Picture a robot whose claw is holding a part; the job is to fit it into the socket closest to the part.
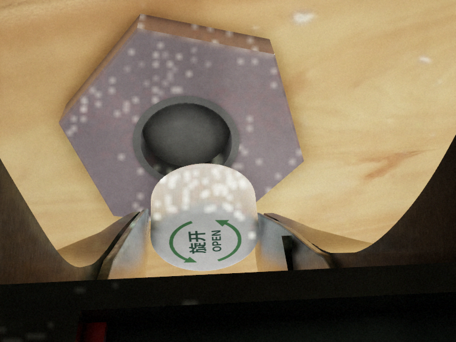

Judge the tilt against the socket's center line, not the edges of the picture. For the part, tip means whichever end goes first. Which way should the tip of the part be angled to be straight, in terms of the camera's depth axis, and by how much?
Away from the camera, 8.8°

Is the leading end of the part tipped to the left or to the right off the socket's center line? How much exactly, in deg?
Left, 0.9°

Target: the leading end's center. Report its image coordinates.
[203, 200]

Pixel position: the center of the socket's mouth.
[186, 143]

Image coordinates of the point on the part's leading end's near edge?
[203, 163]

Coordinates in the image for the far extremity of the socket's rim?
[187, 180]

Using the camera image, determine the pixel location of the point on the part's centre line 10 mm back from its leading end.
[204, 227]

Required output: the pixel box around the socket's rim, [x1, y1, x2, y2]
[140, 103, 231, 180]

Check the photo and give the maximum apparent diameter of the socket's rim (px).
92 px

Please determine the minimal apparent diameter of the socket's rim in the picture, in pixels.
77 px

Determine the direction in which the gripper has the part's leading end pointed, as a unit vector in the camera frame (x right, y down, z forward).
[-0.07, -0.70, 0.71]

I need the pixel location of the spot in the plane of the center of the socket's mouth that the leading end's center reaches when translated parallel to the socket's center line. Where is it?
[201, 142]

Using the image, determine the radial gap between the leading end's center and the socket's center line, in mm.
5.2 mm
